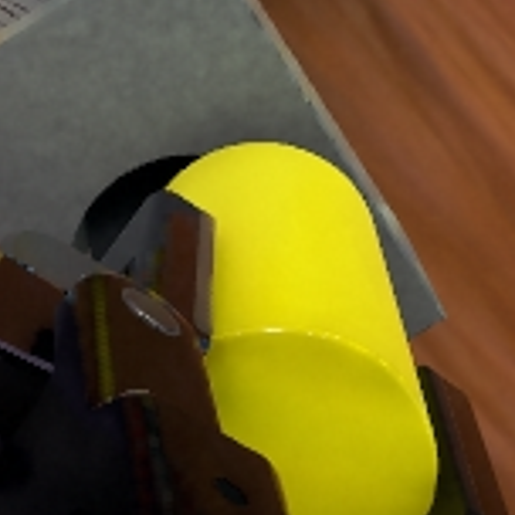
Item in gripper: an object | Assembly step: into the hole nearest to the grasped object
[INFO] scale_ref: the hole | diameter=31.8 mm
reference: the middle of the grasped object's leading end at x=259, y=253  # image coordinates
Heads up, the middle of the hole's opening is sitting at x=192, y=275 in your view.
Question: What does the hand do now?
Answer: Tilt the object's tail end 5° closer to the camera, pivoting on its leading end. Move the object 8.7 mm left and 3.4 mm farther from the camera. Then push it straight in.

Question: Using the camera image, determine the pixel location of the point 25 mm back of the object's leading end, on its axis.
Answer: x=265, y=332

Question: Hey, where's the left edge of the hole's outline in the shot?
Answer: x=67, y=280

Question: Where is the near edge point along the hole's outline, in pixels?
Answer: x=186, y=154

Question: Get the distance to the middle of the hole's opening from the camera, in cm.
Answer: 19.8 cm

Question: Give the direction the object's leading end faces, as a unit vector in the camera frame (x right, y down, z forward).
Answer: [-0.02, -0.30, 0.95]

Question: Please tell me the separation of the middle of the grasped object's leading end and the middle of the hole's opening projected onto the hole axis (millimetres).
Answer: 2.9

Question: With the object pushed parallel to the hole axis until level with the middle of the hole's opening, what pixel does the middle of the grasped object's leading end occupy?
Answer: x=259, y=247

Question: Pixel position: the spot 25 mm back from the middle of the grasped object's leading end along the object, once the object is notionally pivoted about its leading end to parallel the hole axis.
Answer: x=267, y=313
